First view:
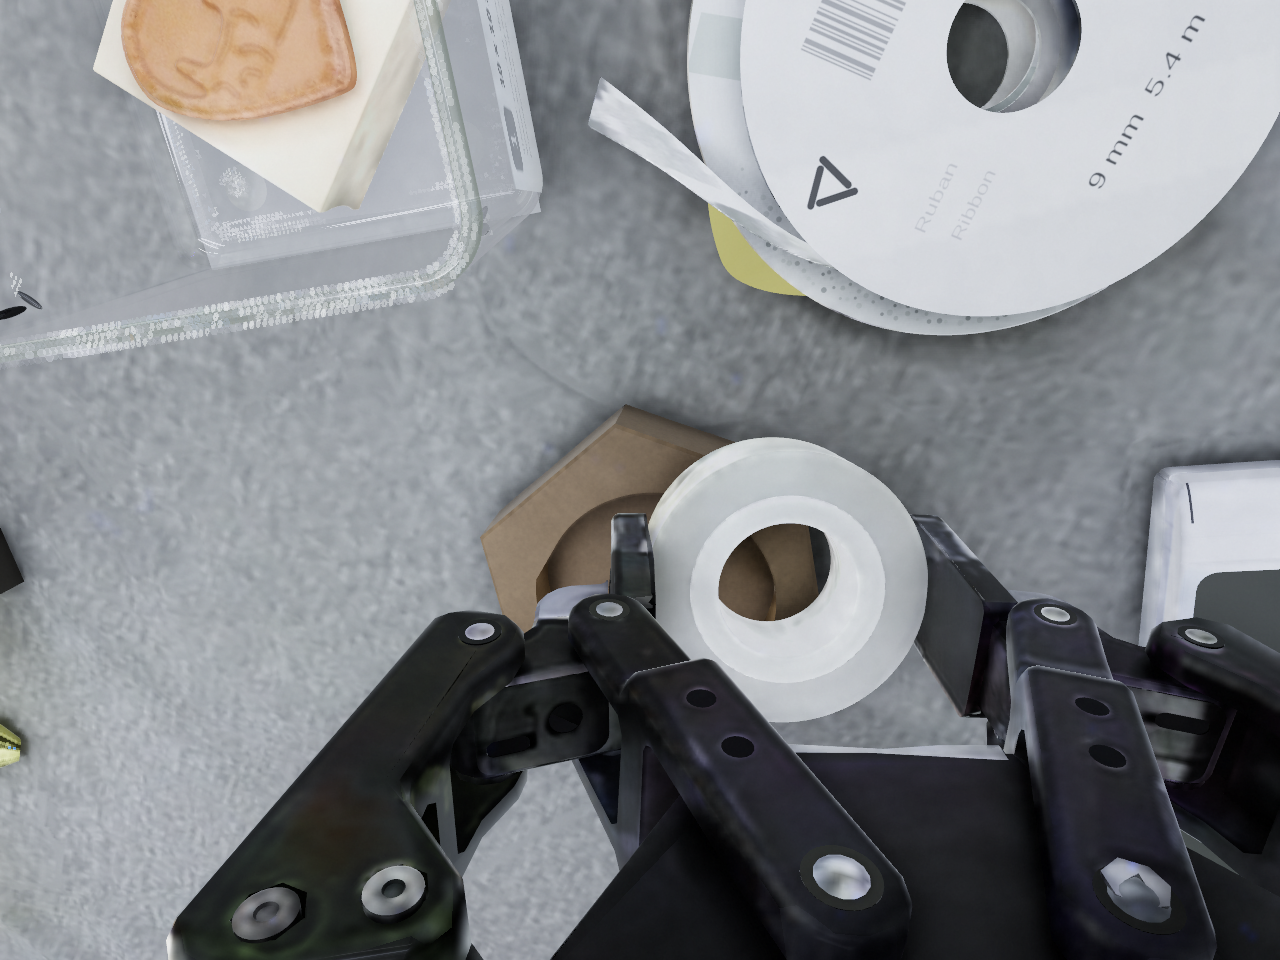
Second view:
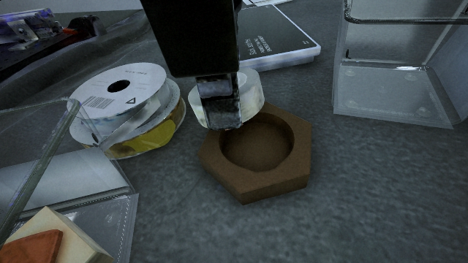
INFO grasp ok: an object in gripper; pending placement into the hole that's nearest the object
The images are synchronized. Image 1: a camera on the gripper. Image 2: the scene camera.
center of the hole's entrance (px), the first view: (653, 600)
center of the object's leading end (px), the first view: (763, 562)
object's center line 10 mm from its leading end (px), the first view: (772, 576)
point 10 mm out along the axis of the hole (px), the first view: (649, 622)
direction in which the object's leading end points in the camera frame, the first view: [-0.03, -0.18, 0.98]
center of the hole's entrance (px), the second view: (255, 138)
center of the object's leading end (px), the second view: (230, 107)
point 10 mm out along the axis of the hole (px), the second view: (255, 128)
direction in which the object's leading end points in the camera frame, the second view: [0.29, 0.76, 0.58]
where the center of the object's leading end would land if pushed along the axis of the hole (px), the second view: (232, 117)
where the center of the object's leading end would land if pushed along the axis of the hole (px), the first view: (762, 541)

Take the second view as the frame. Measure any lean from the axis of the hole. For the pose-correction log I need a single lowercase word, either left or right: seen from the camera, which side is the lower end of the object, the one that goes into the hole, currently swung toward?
right

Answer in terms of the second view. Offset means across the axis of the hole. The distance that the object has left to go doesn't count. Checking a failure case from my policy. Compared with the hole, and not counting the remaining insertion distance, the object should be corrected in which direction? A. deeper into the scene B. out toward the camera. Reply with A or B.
B

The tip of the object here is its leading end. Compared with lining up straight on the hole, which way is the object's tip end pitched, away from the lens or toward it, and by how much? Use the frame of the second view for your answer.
Toward the lens, 9°
